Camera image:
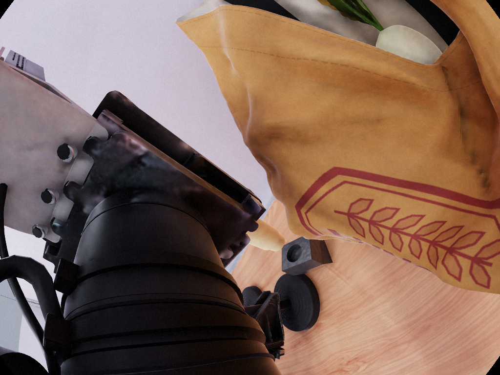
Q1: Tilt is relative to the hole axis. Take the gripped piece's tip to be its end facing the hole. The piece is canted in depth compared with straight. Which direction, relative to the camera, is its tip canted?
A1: Away from the camera

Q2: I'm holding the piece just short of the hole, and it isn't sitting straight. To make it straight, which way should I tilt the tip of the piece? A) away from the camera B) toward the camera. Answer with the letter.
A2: B

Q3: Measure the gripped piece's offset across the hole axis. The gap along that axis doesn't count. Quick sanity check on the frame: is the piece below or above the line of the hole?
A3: Above

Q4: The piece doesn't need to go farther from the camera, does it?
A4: No, it doesn't.

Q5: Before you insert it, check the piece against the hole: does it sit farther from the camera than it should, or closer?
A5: Farther

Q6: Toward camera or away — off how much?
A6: 6.5 mm away from the camera.
